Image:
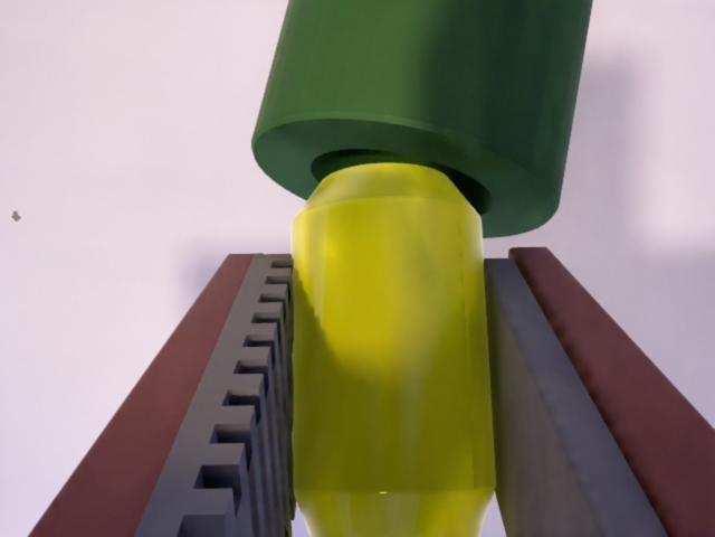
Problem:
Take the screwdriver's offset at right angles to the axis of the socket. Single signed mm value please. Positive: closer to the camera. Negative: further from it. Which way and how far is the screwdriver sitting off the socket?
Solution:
12
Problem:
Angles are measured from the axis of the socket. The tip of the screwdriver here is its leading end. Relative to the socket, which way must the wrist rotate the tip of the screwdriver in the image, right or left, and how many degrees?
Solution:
Right, 14 degrees
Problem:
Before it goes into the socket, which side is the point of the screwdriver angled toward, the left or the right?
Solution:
It's angled toward the left.
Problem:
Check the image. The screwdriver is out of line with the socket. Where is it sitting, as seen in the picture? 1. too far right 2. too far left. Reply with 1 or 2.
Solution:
2
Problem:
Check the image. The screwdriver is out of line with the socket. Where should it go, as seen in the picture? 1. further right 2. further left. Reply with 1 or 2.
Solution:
1
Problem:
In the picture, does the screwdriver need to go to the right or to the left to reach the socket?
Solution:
It needs to go to the right.
